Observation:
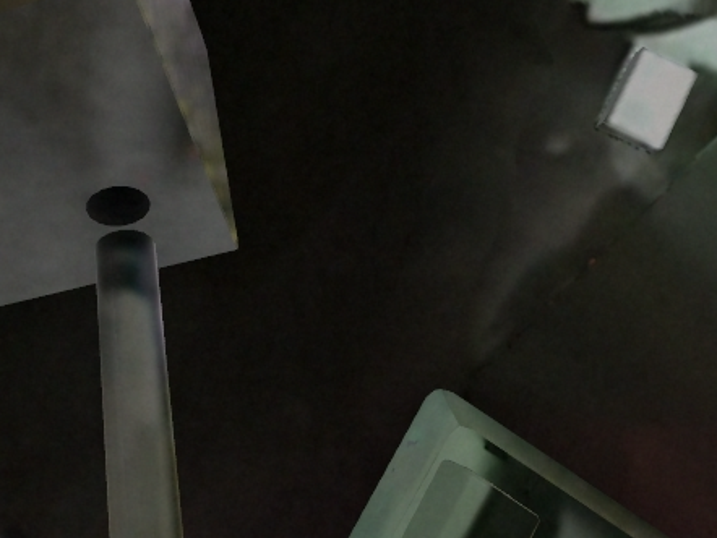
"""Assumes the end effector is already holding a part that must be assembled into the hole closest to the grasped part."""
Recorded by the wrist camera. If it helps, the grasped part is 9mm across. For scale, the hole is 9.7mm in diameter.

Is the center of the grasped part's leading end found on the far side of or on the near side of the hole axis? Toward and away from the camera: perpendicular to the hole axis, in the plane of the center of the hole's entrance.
Far side

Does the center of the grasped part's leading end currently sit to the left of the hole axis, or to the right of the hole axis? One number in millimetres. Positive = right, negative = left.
0.5
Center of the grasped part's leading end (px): (124, 237)
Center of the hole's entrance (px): (118, 206)
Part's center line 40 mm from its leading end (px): (142, 485)
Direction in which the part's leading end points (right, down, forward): [-0.06, -0.84, 0.54]
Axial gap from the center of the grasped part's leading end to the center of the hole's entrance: 3.1 mm
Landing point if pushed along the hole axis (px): (122, 221)
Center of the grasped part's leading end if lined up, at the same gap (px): (119, 222)
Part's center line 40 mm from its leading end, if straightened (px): (144, 486)
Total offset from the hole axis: 3.7 mm
